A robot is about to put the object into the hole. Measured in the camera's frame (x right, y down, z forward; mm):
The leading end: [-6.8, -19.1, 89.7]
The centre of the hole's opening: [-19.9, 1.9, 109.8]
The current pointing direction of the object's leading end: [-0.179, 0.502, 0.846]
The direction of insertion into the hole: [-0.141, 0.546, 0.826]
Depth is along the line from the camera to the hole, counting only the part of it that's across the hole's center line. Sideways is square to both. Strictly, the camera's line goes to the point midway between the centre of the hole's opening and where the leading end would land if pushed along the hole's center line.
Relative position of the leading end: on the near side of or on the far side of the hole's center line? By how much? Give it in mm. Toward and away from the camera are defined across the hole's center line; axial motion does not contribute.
far side, 6.1 mm
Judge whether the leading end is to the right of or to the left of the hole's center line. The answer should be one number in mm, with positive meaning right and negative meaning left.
9.2
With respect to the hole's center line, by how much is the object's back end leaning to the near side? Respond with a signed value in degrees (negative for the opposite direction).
3
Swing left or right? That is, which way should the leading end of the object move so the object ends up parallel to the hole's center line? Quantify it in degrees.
right, 2 degrees
